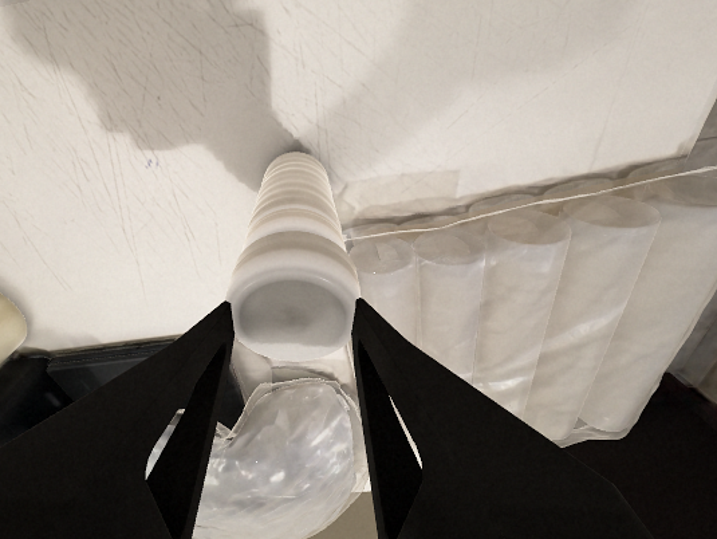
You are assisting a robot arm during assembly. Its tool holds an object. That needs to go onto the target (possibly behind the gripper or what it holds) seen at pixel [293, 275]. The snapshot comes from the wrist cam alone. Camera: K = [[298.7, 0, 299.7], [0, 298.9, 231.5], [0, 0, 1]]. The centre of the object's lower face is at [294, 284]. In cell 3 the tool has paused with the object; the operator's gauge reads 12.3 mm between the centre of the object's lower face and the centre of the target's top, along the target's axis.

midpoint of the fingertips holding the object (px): [293, 311]
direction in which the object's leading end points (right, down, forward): [0.02, -0.52, 0.85]
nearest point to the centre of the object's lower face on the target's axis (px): [293, 292]
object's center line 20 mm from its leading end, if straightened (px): [294, 318]
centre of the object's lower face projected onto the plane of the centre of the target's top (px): [295, 267]
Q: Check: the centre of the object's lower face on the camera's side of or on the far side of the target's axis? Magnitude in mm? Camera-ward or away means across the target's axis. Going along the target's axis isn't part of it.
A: camera's side, 4.6 mm
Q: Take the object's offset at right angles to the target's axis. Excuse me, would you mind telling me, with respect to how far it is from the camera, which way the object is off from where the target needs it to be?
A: Too near the camera
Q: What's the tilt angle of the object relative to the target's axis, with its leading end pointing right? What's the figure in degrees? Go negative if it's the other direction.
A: +1.3
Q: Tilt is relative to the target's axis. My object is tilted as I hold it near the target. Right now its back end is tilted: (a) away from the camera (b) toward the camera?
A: a
